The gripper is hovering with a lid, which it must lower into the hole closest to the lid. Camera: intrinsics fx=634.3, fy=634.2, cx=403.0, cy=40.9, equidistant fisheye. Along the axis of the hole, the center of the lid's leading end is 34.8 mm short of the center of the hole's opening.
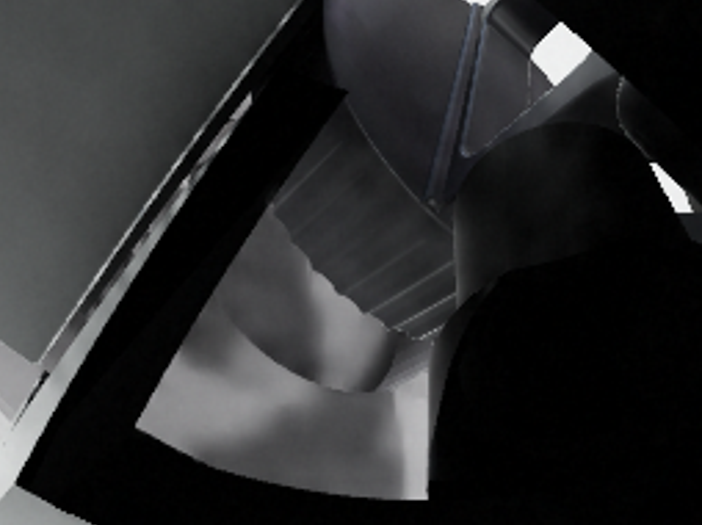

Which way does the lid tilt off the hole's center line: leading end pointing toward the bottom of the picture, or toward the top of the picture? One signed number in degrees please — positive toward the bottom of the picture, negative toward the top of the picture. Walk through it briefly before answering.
Leading end at (407, 178)
30 mm back along its center line: (522, 78)
If it were straight, that would be at (523, 80)
The difference has a component of 2.0 px toward the top of the picture
At about 6.06 px/mm, that's 2.0 / 6.06 = 0.3 mm
Its rear end leans asin(0.3 / 30) = 1° that way, so its leading end points toward the bottom of the picture
So: +1
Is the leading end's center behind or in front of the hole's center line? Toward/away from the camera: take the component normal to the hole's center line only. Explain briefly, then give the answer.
Leading end at (407, 178), hole at (332, 241)
Gap along the axis ≈ 34.8 mm
Pushed straight in, it lands at (305, 260)
Its miss has a component of 33.0 px toward the viewer
Scale that way ≈ 3.08 px/mm
Offset = 33.0 / 3.08 = 10.7 mm
So: in front
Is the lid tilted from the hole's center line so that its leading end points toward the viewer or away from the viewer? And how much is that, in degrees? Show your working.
Leading end at (407, 178)
30 mm back along its center line: (522, 78)
If it were straight, that would be at (523, 80)
The difference has a component of 0.1 px toward the viewer
At about 2.14 px/mm, that's 0.1 / 2.14 = 0.0 mm
Its rear end leans asin(0.0 / 30) = 0° that way
So: 0 degrees
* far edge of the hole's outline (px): (403, 184)
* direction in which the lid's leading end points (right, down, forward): [-0.62, 0.64, 0.44]
